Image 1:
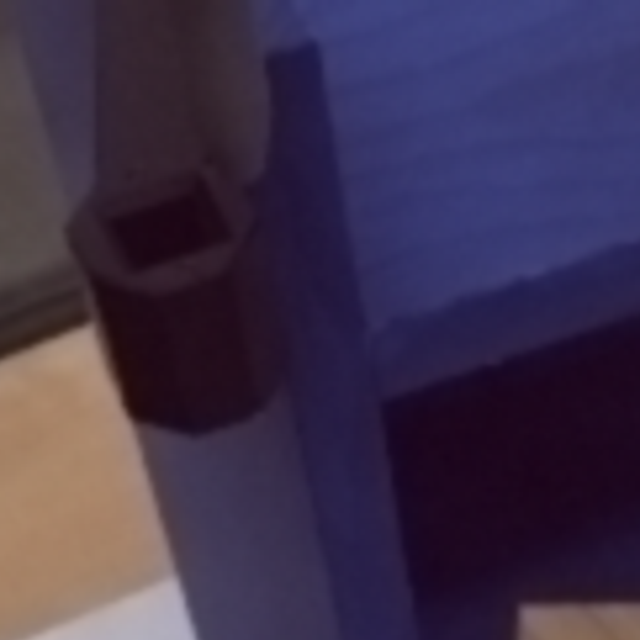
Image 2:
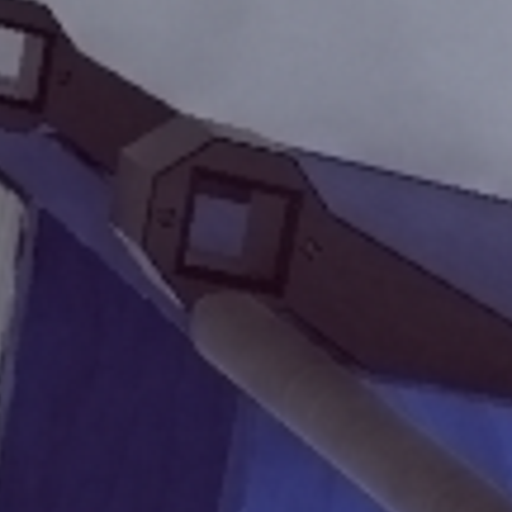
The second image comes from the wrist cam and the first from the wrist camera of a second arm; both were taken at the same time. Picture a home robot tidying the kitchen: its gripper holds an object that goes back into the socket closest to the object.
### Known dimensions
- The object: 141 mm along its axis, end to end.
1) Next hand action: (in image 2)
Swing the object's tail end 5° left and 5° toward the top of the picture, pivoting on its leading end. Move the object 4 mm right and 5 mm toward the top of the picture. Then push it straight in.
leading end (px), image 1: (241, 174)
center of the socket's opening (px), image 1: (162, 220)
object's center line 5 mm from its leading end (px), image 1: (227, 96)
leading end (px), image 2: (211, 313)
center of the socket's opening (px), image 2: (238, 233)
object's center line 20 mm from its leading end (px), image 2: (308, 391)
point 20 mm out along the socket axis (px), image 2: (308, 284)
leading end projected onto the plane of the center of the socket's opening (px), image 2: (204, 307)
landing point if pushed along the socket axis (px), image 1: (248, 207)
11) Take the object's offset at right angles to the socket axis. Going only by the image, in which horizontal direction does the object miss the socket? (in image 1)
Rightward
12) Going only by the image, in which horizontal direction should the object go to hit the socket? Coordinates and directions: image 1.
Leftward
